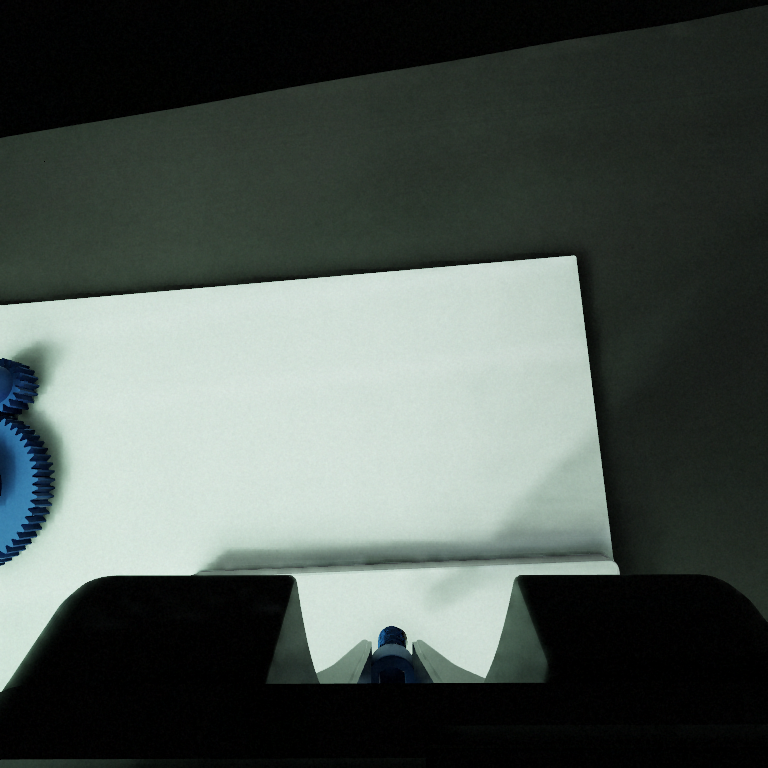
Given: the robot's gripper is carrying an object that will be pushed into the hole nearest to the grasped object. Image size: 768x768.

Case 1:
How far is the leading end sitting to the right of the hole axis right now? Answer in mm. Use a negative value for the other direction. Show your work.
Leading end at [391, 639], hole at [393, 641]
Gap along the axis ≈ 15.6 mm
Pushed straight in, it lands at [395, 626]
Its miss has a component of 1.6 px to the right
Scale that way ≈ 3.01 px/mm
Offset = 1.6 / 3.01 = 0.5 mm
Answer: +0.5
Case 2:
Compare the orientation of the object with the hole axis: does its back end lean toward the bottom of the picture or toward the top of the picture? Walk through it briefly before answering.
Leading end at [391, 639]
20 mm back along its center line: [391, 666]
If it were straight, that would be at [385, 659]
The difference has a component of 7.3 px toward the bottom of the picture
At about 3.98 px/mm, that's 7.3 / 3.98 = 1.8 mm
Its back end leans asin(1.8 / 20) = 5° that way, so its leading end points toward the top of the picture
Answer: Down
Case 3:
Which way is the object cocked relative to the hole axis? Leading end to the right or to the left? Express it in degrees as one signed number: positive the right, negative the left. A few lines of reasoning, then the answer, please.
Leading end at [391, 639]
20 mm back along its center line: [391, 666]
If it were straight, that would be at [385, 659]
The difference has a component of 5.8 px to the right
At about 3.7 px/mm, that's 5.8 / 3.7 = 1.6 mm
Its back end leans asin(1.6 / 20) = 5° that way, so its leading end points to the left
Answer: -5
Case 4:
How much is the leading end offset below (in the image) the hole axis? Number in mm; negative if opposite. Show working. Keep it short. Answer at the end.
Leading end at [391, 639], hole at [393, 641]
Gap along the axis ≈ 15.6 mm
Pushed straight in, it lands at [395, 626]
Its miss has a component of 15.0 px toward the top of the picture
Scale that way ≈ 3.2 px/mm
Offset = 15.0 / 3.2 = 4.7 mm
Answer: -4.7
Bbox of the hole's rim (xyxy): [380, 626, 407, 655]
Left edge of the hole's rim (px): [380, 640]
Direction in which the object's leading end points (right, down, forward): [0.02, 0.09, 1.00]
